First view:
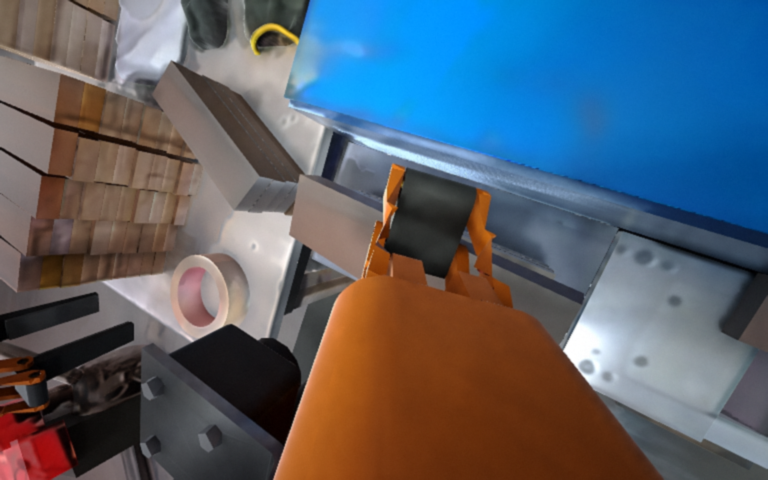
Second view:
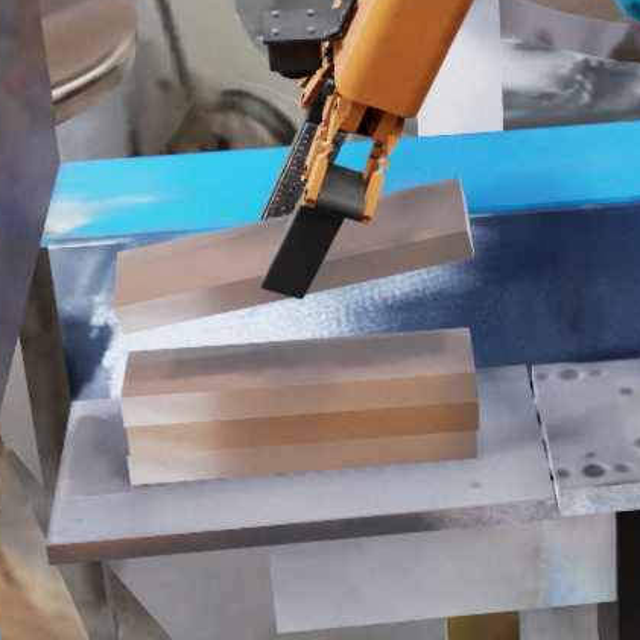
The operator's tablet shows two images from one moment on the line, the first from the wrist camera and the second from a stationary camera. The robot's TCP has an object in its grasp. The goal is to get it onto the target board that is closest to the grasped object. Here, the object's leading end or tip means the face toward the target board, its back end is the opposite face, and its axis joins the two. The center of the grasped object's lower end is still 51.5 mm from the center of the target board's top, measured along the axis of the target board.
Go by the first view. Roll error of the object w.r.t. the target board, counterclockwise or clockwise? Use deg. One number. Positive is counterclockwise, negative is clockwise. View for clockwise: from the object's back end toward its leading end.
0
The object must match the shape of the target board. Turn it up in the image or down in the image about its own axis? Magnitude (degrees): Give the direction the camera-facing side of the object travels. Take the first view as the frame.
0°
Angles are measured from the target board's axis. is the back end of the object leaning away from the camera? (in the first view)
yes
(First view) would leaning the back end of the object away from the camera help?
no
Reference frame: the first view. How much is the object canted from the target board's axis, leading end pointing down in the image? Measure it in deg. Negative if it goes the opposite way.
-1
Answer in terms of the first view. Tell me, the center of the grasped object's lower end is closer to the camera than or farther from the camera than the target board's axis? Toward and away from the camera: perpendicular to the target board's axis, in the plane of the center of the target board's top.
Closer
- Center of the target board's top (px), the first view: (423, 252)
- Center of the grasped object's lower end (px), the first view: (407, 254)
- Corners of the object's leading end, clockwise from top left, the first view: (319, 175), (584, 293), (540, 372), (307, 232)
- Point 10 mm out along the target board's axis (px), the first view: (419, 253)
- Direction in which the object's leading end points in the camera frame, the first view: [0.58, -0.12, 0.81]
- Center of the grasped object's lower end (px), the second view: (298, 268)
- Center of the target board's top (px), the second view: (299, 361)
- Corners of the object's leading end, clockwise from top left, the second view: (128, 278), (466, 203), (474, 257), (123, 335)
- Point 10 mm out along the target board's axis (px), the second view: (298, 344)
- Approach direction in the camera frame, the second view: [0.02, 0.90, 0.44]
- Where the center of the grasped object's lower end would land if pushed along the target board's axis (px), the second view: (305, 357)
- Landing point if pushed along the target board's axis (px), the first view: (428, 249)
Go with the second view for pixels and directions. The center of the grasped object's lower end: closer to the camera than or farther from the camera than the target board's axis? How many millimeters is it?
4 mm farther
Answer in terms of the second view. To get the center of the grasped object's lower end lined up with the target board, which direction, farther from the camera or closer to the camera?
Closer
